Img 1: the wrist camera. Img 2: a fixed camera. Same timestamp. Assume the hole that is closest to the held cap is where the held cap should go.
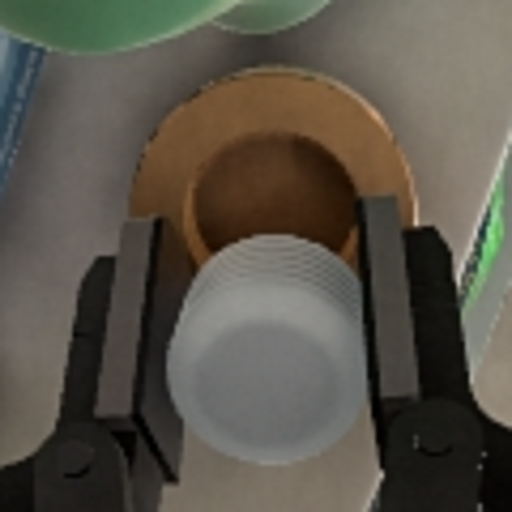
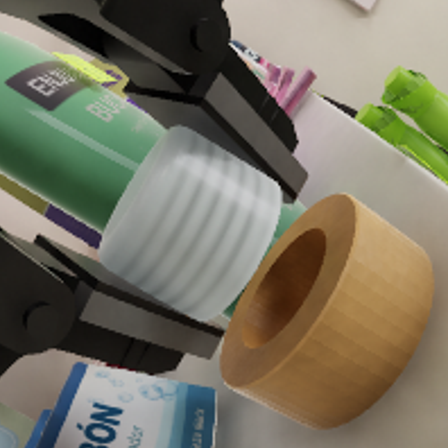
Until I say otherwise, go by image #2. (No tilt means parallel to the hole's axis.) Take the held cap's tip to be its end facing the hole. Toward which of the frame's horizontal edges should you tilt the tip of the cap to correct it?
Toward the bottom edge

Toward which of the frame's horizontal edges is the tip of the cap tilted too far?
Toward the top edge

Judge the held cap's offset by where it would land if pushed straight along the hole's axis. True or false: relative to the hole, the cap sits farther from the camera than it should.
False

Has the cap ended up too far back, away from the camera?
No

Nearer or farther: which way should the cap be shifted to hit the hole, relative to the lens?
Farther

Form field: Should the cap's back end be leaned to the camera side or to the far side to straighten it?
The back end should be leaned 6° to the far side.

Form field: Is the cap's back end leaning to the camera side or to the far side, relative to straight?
The back end leans 6° to the camera side.
